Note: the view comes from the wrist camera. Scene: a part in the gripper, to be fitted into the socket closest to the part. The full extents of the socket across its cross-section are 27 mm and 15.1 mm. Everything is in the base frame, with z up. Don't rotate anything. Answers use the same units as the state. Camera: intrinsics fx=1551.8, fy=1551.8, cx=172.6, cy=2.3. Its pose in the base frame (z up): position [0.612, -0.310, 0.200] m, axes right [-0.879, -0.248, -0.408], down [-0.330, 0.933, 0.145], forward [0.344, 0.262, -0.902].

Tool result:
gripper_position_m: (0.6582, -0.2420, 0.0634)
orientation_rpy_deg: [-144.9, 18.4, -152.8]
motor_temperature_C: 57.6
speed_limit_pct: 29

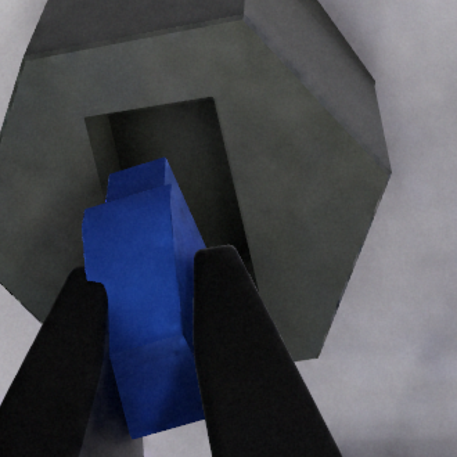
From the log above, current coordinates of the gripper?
(0.6582, -0.2420, 0.0634)

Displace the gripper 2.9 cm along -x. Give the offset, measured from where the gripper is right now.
(-0.0290, 0.0000, 0.0000)
